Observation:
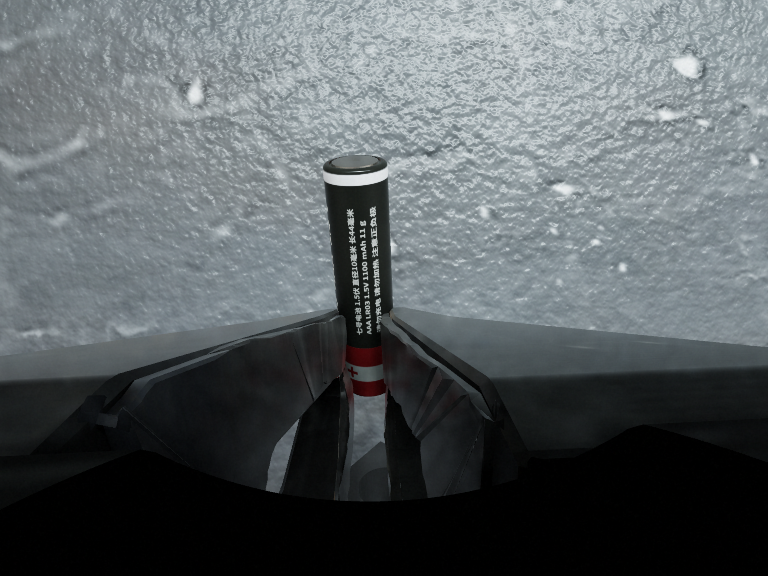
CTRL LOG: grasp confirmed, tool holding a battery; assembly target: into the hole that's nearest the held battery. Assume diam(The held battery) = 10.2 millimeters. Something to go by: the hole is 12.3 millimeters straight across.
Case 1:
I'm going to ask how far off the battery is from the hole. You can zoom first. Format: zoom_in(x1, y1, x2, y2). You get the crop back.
zoom_in(110, 136, 550, 576)
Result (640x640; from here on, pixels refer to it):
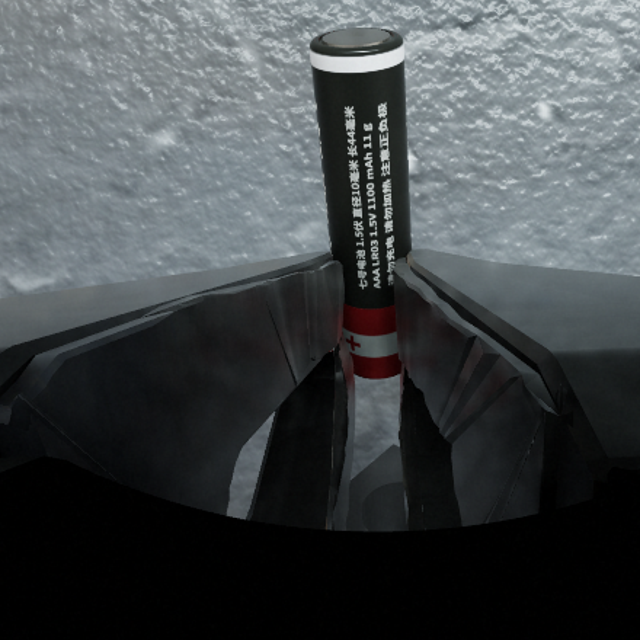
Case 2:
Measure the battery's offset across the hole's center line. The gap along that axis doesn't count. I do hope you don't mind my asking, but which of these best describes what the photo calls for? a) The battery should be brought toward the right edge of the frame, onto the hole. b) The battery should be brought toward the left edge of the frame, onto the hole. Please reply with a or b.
a
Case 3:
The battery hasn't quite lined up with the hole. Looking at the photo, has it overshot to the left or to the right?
It has overshot to the left.
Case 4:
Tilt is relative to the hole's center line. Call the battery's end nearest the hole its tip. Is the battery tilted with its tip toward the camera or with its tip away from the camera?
It's tilted 7° with its tip away from the camera.
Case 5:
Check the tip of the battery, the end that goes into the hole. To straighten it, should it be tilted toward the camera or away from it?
Toward the camera
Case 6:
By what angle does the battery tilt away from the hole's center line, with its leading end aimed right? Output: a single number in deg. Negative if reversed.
0
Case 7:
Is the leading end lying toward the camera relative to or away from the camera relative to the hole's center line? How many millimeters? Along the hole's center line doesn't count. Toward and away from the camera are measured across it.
toward, 2 mm
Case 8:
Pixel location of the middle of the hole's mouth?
[400, 510]
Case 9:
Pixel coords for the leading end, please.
[379, 363]
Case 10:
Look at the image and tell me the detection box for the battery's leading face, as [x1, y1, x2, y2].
[343, 340, 415, 388]
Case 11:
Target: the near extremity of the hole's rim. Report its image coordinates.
[402, 541]
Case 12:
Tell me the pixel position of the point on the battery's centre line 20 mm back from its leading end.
[370, 235]
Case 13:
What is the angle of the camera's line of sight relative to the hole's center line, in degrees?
47°
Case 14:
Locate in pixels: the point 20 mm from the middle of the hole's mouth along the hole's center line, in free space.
[394, 400]
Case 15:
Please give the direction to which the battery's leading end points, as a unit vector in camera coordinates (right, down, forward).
[0.04, 0.88, 0.47]
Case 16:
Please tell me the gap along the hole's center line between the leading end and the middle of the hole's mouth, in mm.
28 mm
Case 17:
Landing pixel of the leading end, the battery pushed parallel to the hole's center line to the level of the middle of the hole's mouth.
[388, 520]
